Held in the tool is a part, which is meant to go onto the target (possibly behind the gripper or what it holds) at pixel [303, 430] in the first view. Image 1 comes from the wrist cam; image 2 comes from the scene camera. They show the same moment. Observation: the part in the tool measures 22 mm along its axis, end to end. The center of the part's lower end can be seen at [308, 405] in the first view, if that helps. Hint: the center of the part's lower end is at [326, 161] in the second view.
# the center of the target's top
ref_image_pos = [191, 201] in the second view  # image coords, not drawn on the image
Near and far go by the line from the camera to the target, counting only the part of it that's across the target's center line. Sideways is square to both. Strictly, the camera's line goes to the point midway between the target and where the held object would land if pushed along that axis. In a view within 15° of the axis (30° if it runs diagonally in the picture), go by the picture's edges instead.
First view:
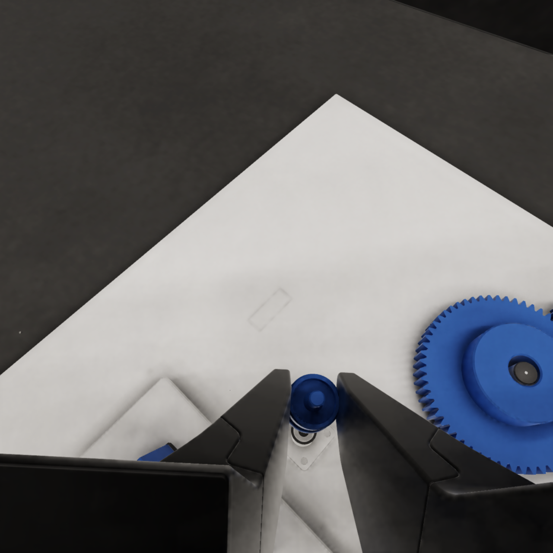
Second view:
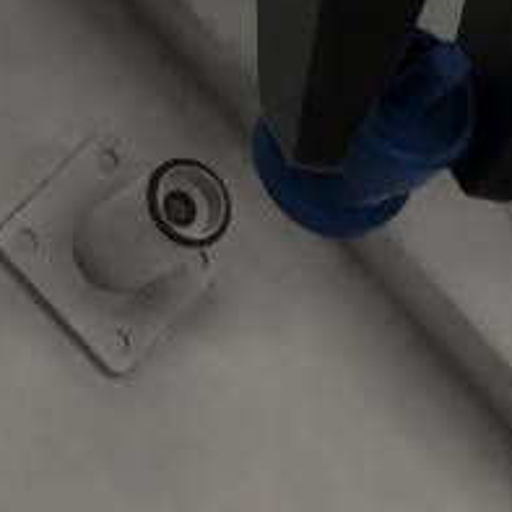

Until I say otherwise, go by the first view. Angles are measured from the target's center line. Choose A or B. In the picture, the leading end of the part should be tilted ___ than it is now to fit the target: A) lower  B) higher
A

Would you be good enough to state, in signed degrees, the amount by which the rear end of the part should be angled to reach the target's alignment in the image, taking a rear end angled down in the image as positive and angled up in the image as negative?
-4°

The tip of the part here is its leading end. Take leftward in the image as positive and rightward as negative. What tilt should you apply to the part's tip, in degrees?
-3°

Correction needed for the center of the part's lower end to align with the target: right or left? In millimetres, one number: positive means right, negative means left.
-1

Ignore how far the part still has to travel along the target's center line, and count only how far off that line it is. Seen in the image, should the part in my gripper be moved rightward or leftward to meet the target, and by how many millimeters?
Leftward, 1 mm

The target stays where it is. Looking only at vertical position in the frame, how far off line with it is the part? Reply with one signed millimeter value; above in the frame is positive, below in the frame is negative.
+4 mm

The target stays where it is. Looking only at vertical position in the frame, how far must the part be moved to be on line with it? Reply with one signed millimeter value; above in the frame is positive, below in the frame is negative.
-4 mm
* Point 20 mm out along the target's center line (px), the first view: [306, 424]
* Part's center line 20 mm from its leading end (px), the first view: [316, 399]
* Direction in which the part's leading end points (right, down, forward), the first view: [-0.02, 0.37, 0.93]
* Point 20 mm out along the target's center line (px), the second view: [302, 132]
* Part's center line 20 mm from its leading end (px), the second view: [440, 69]
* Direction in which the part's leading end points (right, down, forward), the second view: [-0.51, 0.35, 0.79]
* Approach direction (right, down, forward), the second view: [-0.56, 0.28, 0.78]
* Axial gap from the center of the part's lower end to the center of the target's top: 25 mm
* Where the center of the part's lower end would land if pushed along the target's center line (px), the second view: [187, 246]
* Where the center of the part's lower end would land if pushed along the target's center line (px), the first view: [305, 416]

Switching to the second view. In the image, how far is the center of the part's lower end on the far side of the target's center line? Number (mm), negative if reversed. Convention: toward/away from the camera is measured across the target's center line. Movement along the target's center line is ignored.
-3
